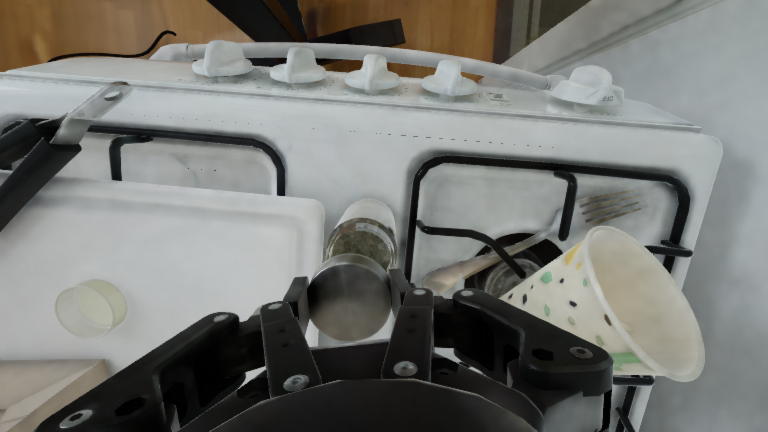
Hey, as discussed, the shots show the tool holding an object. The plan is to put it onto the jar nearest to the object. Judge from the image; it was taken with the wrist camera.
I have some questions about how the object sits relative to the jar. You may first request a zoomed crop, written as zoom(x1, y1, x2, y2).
zoom(260, 210, 470, 420)
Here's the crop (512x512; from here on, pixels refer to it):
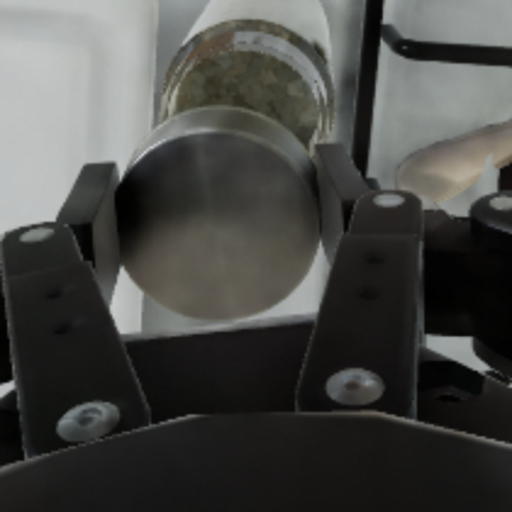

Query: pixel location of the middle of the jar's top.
(243, 124)

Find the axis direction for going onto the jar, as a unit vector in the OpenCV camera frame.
[0.01, -0.21, 0.98]

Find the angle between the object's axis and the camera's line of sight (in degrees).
26

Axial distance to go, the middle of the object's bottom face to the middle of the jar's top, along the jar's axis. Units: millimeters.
4 mm

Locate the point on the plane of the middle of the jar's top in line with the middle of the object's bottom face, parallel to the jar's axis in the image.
(224, 192)

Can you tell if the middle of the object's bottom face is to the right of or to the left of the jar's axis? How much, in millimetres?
1 mm left

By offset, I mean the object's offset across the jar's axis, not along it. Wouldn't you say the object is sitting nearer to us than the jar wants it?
No

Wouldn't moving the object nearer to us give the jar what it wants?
Yes

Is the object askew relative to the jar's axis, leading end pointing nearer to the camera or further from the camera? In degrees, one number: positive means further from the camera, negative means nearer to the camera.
0

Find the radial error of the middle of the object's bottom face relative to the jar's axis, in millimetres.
17
